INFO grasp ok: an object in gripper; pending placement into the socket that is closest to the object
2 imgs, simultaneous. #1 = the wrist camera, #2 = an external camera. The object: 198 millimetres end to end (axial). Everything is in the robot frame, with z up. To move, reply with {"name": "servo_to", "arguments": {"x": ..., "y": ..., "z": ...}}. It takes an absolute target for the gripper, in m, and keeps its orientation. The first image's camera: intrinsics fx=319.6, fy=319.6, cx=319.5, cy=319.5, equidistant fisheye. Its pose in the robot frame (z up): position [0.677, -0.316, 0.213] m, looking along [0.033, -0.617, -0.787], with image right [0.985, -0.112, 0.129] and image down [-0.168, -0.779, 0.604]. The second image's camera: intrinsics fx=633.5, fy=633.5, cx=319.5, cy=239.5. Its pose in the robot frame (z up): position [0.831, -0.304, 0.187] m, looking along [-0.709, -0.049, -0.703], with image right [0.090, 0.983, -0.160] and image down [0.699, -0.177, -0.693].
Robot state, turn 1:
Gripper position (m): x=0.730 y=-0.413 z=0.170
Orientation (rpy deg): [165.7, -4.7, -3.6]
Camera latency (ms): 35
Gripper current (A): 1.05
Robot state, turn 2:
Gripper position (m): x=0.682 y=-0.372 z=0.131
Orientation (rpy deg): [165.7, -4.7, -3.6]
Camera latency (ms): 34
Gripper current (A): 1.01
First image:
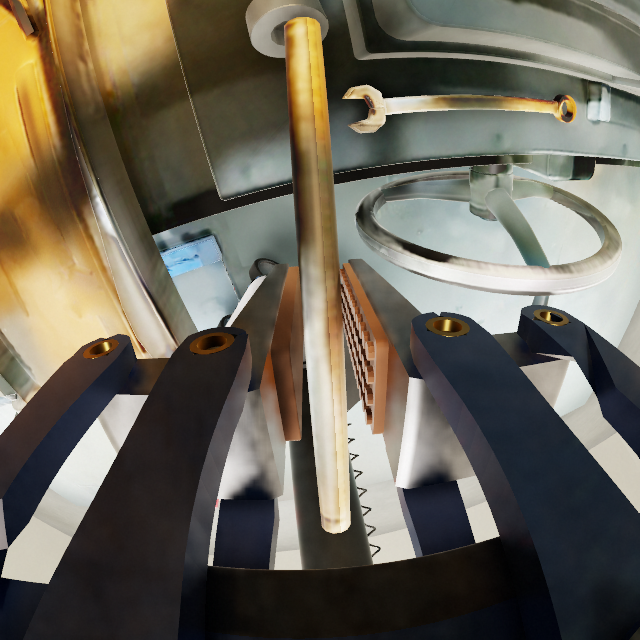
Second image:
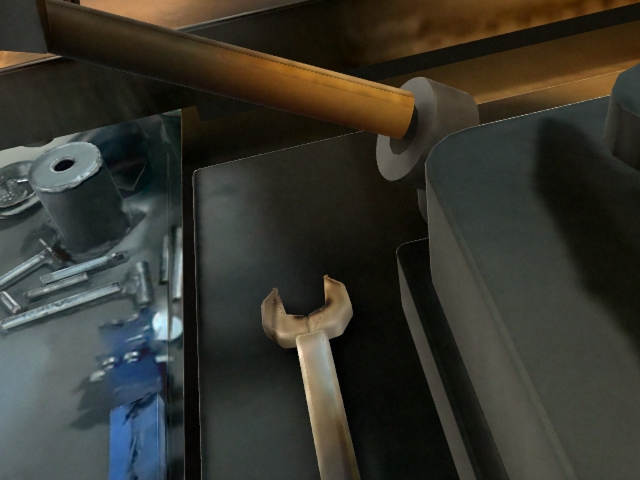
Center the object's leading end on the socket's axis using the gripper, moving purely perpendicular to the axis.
{"name": "servo_to", "arguments": {"x": 0.678, "y": -0.376, "z": 0.126}}
